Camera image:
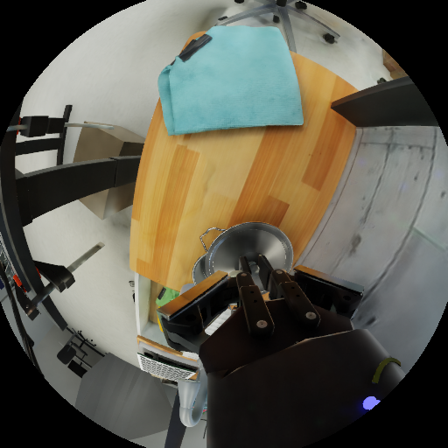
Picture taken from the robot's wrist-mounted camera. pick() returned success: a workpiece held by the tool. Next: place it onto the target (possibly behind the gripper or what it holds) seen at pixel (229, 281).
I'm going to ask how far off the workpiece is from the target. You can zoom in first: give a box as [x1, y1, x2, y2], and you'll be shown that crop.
[140, 100, 380, 340]
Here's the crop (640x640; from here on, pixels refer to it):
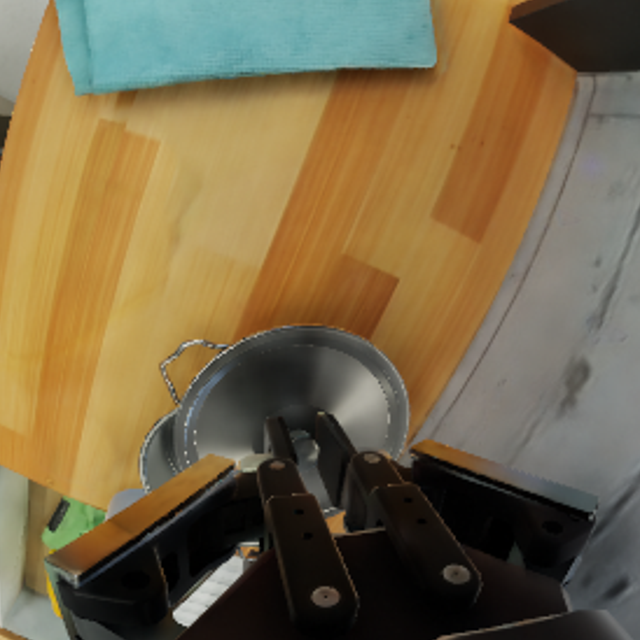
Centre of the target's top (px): (239, 482)
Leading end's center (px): (295, 436)
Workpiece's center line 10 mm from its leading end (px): (299, 450)
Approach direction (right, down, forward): [0.11, -0.37, 0.92]
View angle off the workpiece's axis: 35°
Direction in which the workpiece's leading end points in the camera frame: [-0.02, -0.33, 0.94]
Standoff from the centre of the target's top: 8 mm
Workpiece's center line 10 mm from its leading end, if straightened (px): (295, 451)
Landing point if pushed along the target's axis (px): (294, 426)
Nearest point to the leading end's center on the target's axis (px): (238, 494)
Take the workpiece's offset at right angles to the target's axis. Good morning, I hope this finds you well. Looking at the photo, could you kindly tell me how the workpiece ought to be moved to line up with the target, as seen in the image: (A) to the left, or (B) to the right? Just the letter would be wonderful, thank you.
A
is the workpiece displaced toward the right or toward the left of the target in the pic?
toward the right
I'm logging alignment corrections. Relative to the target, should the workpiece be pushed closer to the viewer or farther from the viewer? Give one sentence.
It should be pushed farther from the viewer.
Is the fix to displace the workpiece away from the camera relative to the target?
Yes
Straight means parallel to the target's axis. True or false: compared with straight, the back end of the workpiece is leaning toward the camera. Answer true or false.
true
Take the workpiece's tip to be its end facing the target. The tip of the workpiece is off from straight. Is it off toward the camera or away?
away
